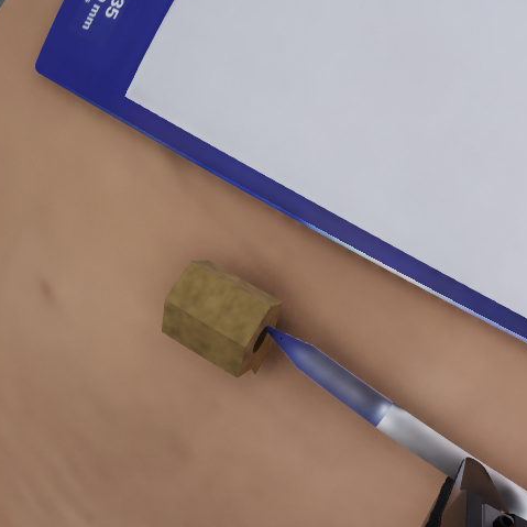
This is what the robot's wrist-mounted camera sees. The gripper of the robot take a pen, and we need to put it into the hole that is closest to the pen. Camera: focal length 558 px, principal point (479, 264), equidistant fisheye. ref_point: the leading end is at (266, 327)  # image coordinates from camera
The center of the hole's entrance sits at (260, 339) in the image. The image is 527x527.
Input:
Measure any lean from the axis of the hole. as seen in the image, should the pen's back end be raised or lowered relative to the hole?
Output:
it should be raised.

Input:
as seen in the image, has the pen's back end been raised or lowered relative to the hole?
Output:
it's been lowered.

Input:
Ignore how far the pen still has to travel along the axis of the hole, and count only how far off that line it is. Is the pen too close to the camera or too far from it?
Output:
Too close

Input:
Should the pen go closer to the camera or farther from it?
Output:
Farther

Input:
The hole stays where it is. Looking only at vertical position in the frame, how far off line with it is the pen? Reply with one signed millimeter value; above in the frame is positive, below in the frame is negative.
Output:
+4.6 mm

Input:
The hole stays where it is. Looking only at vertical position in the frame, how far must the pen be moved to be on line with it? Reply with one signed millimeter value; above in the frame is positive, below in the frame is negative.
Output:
-4.6 mm
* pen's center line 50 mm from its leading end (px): (390, 419)
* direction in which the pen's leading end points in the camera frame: [-0.81, -0.59, -0.04]
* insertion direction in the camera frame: [-0.88, -0.46, -0.07]

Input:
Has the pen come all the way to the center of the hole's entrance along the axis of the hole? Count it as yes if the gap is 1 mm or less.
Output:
yes
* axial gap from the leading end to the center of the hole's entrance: 0.4 mm
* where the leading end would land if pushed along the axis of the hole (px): (265, 326)
